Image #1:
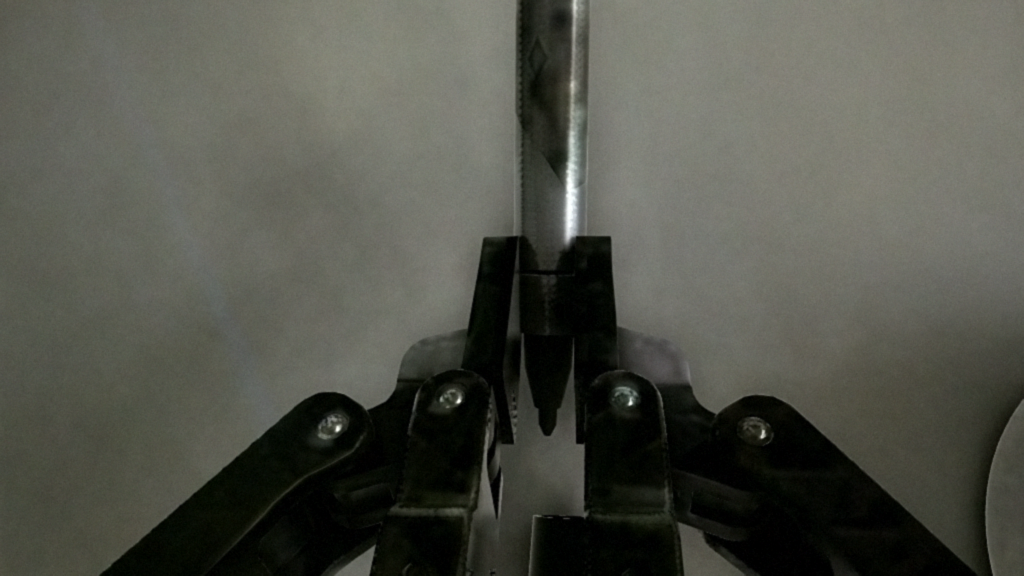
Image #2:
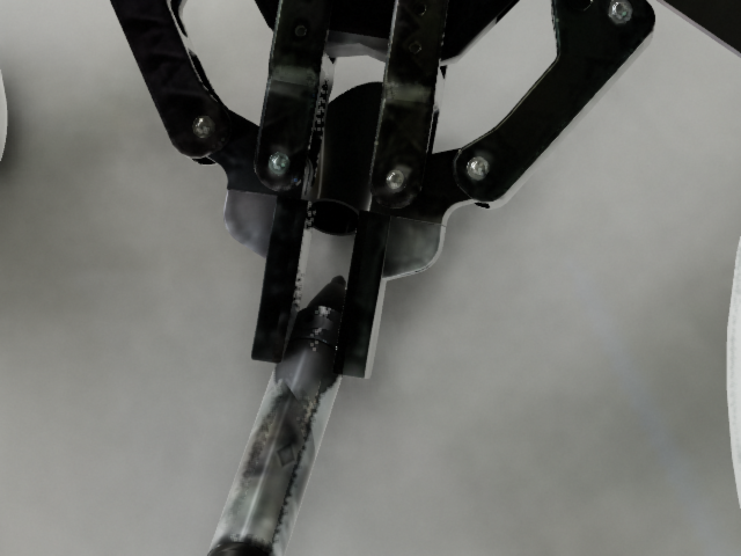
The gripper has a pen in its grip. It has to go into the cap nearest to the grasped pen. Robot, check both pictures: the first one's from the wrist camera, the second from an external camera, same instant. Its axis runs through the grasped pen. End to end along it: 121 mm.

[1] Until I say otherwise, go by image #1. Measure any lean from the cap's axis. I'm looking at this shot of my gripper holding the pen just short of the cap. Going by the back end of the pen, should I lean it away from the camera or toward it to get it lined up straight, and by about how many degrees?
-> Away from the camera, 23°
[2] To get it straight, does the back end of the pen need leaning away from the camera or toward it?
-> Away from the camera
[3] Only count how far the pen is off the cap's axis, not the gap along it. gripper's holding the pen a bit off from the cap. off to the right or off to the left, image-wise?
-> to the left
